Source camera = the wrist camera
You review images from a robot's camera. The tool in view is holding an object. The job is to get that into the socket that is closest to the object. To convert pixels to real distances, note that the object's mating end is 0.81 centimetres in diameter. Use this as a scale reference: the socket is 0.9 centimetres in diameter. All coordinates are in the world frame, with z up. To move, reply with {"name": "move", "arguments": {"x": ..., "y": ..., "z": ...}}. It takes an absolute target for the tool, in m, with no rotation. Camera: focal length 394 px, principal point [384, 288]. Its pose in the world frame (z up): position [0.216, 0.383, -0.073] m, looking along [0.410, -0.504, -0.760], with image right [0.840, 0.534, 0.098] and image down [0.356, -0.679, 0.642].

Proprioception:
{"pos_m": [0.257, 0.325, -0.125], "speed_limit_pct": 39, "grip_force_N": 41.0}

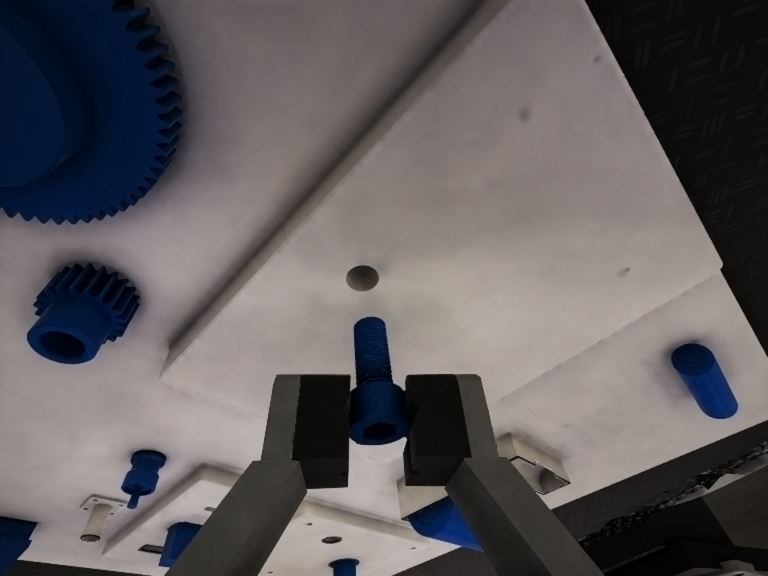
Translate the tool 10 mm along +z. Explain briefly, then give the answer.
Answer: Now at [0.257, 0.325, -0.125]
Move by [0.000, 0.000, 0.010]
x: 0.257 + 0.000 = 0.257
y: 0.325 + 0.000 = 0.325
z: -0.125 + 0.010 = -0.115
Answer: {"name": "move", "arguments": {"x": 0.257, "y": 0.325, "z": -0.115}}
